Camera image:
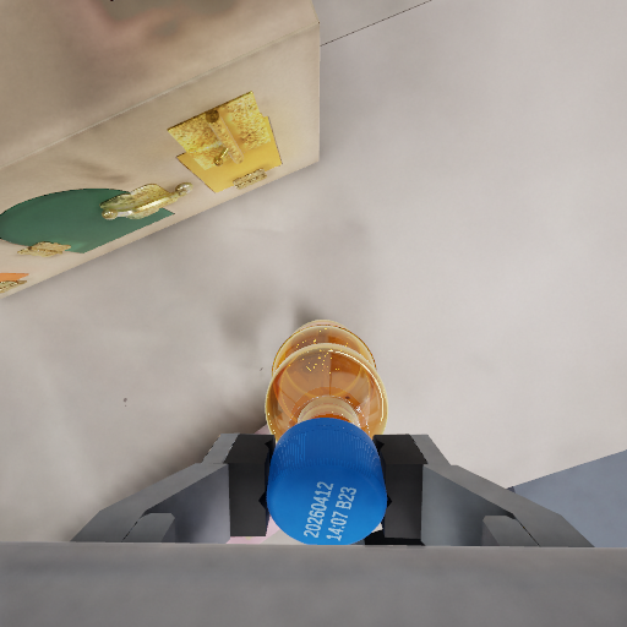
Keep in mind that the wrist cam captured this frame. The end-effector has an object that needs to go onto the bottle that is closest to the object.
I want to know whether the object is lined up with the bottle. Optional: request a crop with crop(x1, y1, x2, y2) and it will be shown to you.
crop(220, 320, 460, 560)
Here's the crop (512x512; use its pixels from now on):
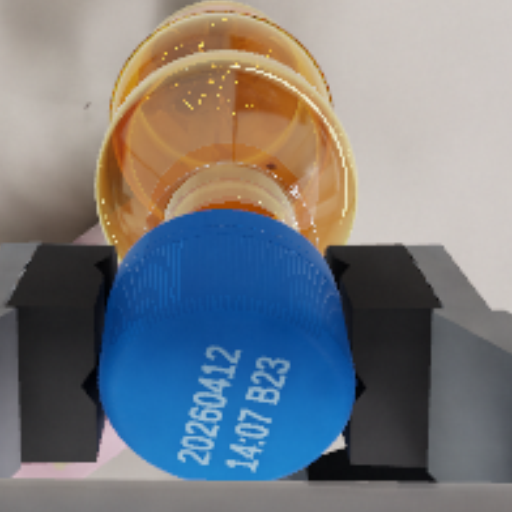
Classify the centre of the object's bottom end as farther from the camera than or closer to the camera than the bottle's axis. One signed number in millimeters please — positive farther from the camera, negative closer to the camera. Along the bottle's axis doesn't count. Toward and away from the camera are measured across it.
-11.4
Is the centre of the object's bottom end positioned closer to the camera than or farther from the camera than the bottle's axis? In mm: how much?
closer, 11.4 mm
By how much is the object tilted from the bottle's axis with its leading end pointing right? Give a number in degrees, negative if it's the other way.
1
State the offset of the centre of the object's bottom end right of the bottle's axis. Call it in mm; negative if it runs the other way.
-1.3
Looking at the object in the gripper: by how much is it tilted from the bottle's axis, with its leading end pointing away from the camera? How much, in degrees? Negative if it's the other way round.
-14
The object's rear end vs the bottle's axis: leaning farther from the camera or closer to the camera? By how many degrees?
farther, 14°
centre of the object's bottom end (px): [224, 299]
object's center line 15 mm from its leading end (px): [225, 410]
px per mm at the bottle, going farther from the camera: 5.5
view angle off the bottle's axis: 28°
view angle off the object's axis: 44°
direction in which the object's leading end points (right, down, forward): [0.02, -0.32, 0.95]
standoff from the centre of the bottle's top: 32.0 mm
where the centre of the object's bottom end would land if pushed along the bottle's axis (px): [219, 194]
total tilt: 14°
